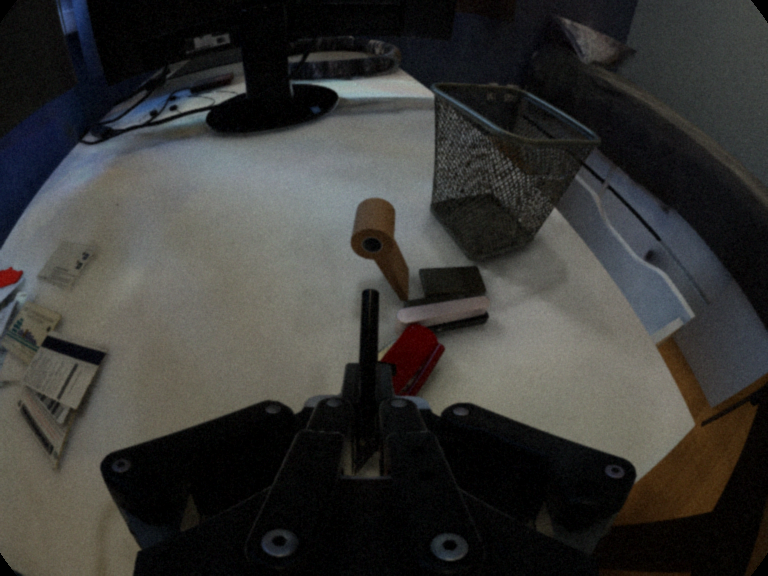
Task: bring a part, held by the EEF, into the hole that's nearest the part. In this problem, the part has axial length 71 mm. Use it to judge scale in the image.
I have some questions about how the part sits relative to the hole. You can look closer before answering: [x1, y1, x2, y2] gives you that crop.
[290, 200, 480, 390]
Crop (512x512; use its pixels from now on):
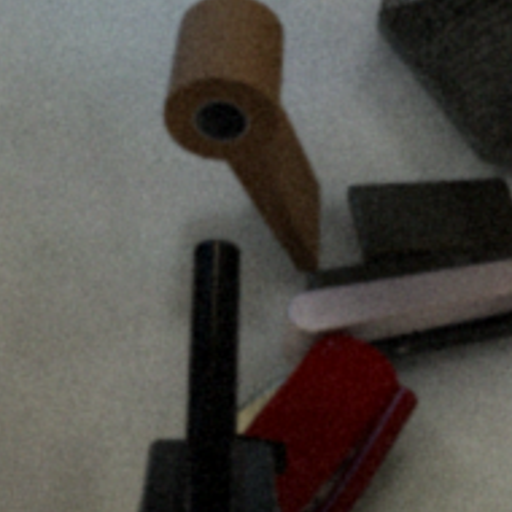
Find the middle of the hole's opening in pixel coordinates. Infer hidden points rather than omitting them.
(221, 121)
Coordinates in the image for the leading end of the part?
(217, 249)
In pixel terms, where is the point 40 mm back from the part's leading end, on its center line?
(210, 461)
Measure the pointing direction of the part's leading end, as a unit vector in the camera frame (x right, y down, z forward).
[0.01, -0.90, 0.44]
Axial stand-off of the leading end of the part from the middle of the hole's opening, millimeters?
27.4 mm
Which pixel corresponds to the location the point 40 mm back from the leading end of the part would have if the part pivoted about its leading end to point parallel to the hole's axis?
(197, 446)
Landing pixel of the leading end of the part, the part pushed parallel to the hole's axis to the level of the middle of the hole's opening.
(228, 143)
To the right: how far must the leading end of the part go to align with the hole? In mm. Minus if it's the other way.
-1.9
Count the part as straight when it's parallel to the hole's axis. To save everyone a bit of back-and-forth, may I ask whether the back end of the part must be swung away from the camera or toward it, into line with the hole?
Toward
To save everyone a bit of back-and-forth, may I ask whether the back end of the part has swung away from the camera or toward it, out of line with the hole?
Away
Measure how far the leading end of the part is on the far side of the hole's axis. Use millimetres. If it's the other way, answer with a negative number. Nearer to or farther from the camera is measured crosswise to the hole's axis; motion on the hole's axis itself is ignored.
6.2
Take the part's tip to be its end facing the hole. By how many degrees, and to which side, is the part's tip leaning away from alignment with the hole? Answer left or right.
4 degrees, left
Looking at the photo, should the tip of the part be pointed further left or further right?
It should be pointed further right.
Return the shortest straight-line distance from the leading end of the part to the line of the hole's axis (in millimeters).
6.5 mm
